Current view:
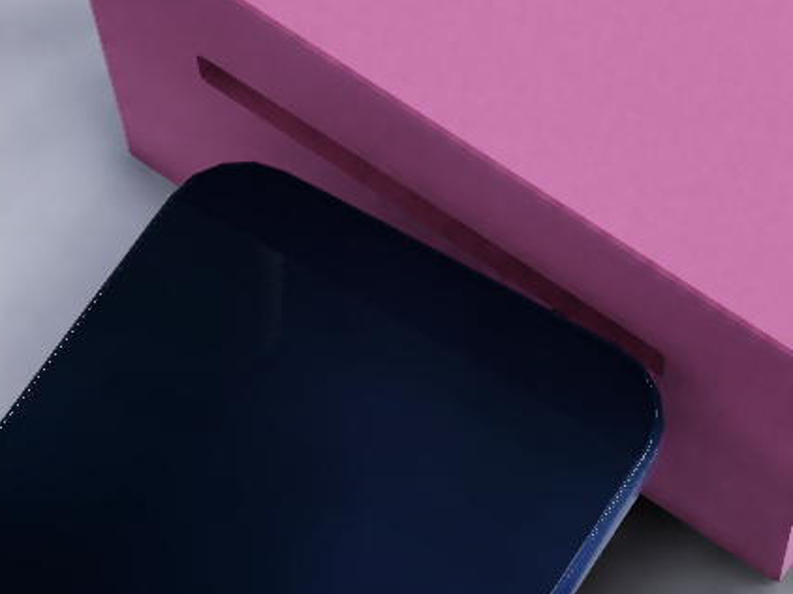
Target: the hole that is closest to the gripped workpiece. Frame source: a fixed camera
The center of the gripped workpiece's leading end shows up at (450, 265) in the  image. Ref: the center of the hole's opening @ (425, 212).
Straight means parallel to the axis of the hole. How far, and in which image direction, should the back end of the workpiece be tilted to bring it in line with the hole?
2.1° to the left

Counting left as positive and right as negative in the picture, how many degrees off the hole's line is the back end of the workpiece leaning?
-2.1°

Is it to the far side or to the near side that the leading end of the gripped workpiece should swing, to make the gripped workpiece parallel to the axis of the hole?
Near side

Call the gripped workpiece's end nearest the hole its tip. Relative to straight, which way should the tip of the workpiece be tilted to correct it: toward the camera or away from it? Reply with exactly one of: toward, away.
toward

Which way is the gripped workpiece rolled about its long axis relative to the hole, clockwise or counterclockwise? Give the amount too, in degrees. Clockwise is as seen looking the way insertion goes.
3.8° counterclockwise

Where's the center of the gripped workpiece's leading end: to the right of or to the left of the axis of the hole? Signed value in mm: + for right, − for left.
8

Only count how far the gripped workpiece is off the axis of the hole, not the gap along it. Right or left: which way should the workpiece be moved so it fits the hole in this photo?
left
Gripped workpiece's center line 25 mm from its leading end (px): (361, 393)
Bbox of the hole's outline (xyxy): [195, 50, 665, 379]
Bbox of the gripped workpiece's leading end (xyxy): [258, 154, 654, 381]
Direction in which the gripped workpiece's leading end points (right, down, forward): [0.55, -0.74, 0.39]
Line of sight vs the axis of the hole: 72.7°
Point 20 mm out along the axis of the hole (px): (346, 314)
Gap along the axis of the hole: 5 mm
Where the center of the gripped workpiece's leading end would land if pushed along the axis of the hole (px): (468, 242)
